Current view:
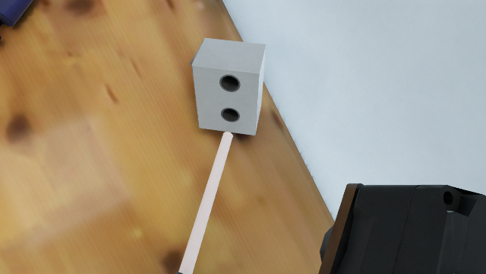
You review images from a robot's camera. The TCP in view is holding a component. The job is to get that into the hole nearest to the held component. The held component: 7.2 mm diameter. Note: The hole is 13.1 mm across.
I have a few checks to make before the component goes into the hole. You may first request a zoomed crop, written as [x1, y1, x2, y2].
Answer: [190, 80, 290, 180]
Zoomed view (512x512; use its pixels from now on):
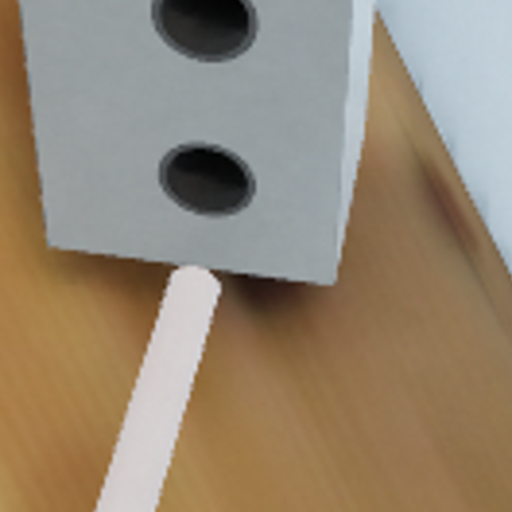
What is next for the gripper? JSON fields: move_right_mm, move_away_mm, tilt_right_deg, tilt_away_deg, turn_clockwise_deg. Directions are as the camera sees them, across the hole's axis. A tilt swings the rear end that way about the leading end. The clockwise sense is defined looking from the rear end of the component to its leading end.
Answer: {"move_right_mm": -2.5, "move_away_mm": 7.2, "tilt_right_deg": 1, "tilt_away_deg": -3, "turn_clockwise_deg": 0}
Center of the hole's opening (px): (206, 180)
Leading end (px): (195, 281)
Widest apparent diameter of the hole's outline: 84 px
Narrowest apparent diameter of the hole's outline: 60 px
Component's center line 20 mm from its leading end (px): (161, 392)
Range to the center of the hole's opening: 25.6 cm
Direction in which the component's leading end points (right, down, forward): [0.20, -0.75, 0.64]
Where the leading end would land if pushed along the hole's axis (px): (231, 152)
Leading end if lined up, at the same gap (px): (170, 308)
